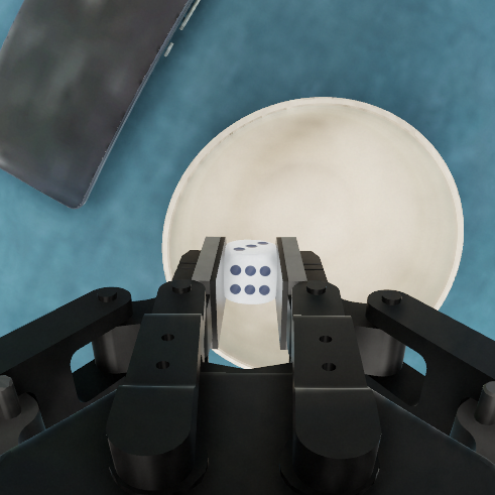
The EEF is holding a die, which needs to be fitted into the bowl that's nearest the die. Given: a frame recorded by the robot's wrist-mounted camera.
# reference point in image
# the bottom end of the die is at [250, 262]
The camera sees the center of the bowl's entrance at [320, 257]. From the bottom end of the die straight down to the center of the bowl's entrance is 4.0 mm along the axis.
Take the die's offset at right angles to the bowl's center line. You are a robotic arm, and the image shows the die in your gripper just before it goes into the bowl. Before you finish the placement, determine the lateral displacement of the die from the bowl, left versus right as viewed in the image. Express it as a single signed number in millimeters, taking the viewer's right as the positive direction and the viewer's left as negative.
-25 mm
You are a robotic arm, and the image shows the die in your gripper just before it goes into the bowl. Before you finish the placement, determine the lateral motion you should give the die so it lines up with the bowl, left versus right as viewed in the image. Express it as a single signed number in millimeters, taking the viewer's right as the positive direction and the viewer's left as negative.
+25 mm
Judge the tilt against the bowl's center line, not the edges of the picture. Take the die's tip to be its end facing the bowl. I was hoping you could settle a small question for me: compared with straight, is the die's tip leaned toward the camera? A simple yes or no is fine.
No
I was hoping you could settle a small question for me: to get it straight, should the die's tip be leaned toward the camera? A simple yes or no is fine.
Yes
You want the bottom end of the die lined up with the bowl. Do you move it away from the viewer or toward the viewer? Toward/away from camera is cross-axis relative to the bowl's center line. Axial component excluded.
Away
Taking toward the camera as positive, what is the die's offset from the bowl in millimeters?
6 mm
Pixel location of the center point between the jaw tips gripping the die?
[250, 271]
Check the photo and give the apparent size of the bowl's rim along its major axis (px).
294
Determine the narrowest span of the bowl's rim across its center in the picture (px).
266
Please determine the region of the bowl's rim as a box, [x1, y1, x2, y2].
[169, 105, 458, 375]
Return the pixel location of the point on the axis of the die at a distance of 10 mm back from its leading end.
[250, 272]
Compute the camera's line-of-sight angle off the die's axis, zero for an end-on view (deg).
19
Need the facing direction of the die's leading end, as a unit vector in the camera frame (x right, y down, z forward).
[-0.02, -0.19, 0.98]
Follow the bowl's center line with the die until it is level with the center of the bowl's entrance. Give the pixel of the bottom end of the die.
[250, 257]
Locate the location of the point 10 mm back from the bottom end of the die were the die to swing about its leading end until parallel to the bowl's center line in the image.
[251, 274]
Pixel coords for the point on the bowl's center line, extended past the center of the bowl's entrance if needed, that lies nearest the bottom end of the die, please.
[321, 261]
